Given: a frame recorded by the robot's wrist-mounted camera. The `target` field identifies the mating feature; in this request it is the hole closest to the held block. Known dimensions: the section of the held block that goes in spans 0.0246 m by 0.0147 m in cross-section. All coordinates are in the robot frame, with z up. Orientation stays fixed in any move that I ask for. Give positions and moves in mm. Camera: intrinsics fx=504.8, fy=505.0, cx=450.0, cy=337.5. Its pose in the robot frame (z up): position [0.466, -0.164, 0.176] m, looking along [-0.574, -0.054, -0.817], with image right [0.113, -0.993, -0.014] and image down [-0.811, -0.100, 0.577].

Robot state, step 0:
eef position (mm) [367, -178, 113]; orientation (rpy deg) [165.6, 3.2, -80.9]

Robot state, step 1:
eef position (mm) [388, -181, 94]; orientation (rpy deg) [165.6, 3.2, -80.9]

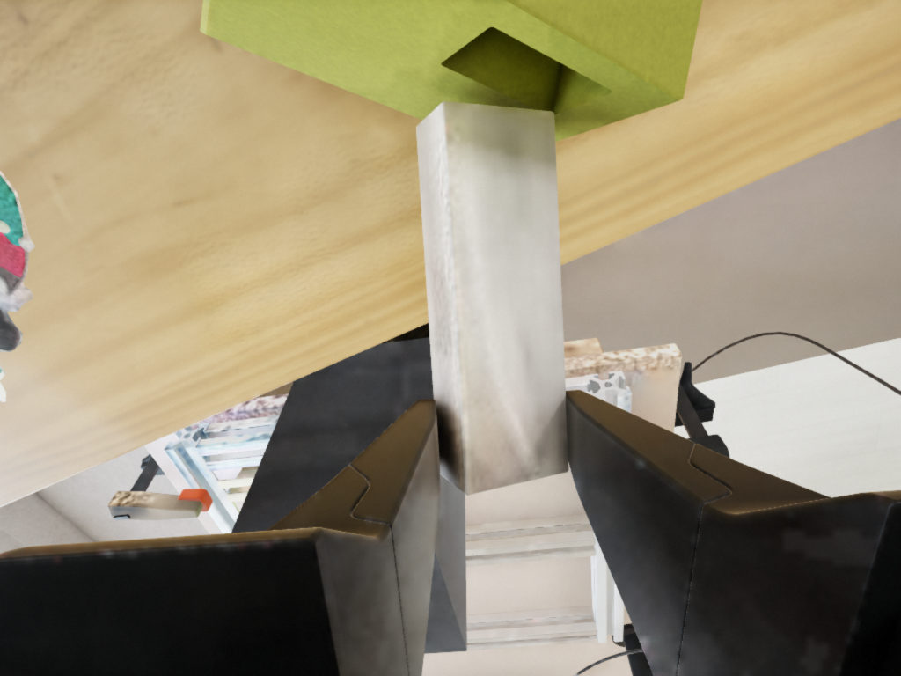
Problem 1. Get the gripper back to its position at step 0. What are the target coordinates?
[367, -178, 113]
